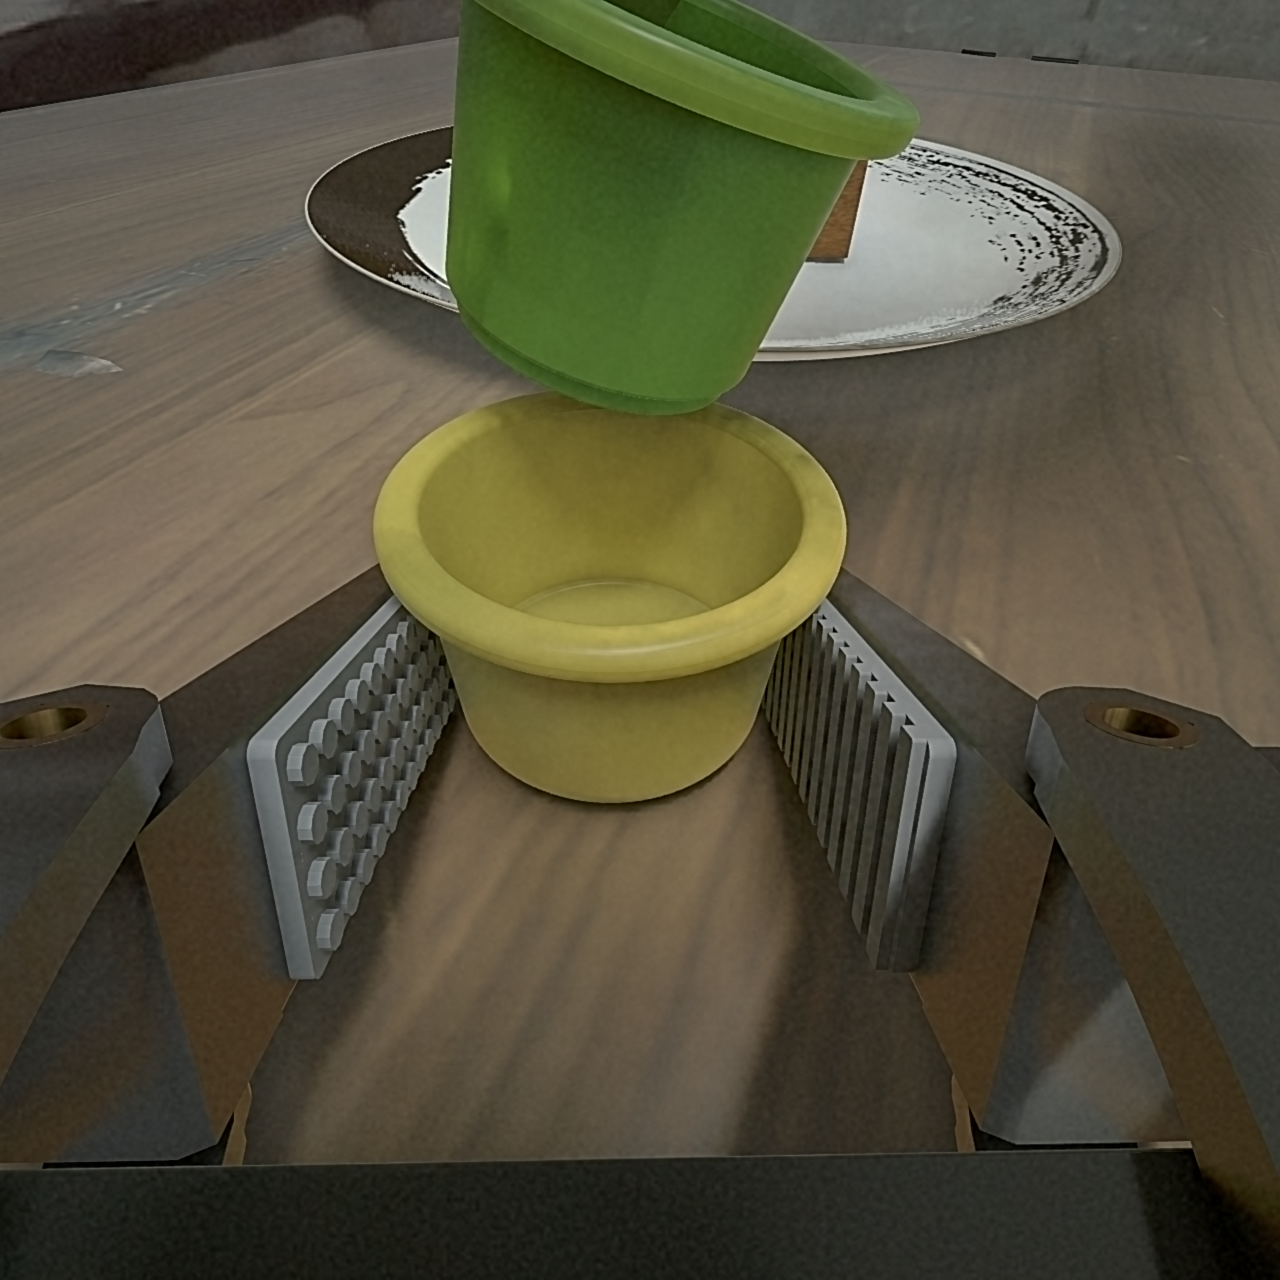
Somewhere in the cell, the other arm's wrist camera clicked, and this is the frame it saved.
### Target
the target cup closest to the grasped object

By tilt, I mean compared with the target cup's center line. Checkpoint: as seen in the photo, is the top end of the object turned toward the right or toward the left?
right
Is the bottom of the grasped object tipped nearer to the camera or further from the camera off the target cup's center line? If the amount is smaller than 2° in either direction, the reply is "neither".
further
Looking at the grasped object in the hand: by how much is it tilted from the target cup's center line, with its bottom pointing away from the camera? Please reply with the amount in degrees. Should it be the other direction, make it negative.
3
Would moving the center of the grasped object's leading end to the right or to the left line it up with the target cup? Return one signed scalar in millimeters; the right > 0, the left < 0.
1.9
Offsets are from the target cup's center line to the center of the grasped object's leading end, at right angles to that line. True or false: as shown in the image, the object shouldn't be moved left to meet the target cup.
True
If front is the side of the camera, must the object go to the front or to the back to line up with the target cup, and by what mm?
To the front, 22.6 mm.
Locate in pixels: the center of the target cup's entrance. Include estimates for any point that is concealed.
(613, 488)
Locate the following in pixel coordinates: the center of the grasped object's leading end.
(597, 333)
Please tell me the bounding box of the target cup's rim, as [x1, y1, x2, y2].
[415, 397, 807, 619]
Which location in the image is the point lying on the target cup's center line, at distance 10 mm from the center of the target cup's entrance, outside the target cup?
(613, 409)
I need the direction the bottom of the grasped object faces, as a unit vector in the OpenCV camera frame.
[-0.31, 0.64, 0.70]
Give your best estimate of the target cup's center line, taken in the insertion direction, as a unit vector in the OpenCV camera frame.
[-0.03, 0.71, 0.71]
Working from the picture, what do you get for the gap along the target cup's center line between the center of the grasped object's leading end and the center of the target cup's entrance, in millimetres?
8.8
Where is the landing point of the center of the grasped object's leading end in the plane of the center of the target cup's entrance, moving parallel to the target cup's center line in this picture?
(598, 397)
